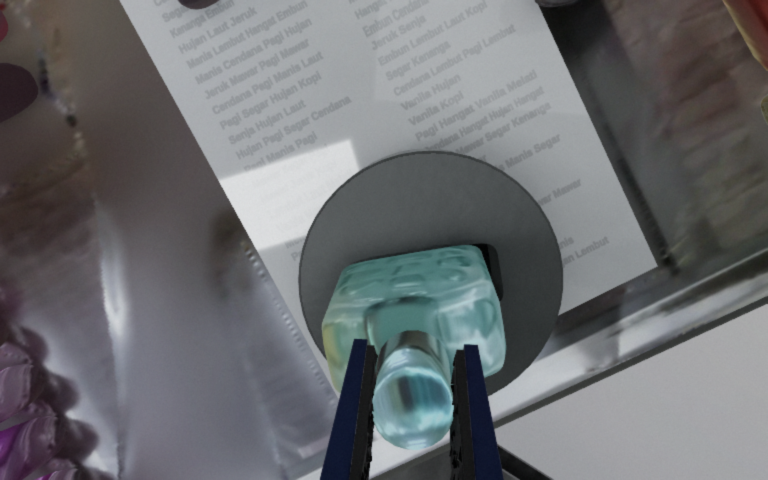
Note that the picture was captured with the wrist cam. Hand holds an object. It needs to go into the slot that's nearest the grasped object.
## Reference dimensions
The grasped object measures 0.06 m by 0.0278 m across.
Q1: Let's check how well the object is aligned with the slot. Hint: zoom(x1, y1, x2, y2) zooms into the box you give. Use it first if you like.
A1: zoom(340, 190, 620, 470)
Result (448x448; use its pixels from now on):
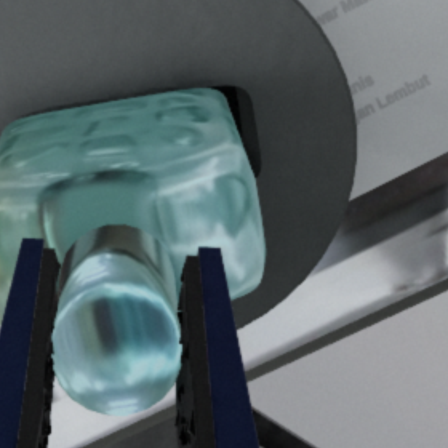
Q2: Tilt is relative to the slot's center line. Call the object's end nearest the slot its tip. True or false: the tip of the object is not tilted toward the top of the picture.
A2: False
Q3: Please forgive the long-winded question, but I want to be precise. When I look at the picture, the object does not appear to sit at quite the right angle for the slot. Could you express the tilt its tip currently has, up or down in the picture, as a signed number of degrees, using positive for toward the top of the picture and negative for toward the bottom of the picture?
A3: +5°
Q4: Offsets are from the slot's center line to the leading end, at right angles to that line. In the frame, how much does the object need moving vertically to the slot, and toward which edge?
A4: 1 mm, toward the bottom edge
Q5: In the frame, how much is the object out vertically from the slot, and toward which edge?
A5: 1 mm, toward the top edge
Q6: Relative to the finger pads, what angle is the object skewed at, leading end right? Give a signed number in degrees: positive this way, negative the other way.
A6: 0
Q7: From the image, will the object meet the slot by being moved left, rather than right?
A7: No
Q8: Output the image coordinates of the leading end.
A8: [119, 150]
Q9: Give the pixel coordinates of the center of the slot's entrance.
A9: [143, 151]
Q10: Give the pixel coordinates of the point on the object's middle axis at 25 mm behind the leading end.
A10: [118, 182]
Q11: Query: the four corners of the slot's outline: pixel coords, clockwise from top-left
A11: [22, 118], [249, 79], [265, 184], [41, 220]
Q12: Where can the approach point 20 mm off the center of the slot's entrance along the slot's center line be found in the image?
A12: [146, 169]
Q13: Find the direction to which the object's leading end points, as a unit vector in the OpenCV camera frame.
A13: [0.05, -0.25, 0.97]
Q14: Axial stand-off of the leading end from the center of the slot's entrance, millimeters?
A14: Can't tell exactly when looking along the axis: about 0 to 19 mm. A side view would help.
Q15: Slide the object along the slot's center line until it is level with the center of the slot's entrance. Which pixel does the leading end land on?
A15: [118, 147]
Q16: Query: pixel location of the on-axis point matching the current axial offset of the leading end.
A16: [144, 153]
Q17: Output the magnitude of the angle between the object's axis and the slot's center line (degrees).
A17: 5
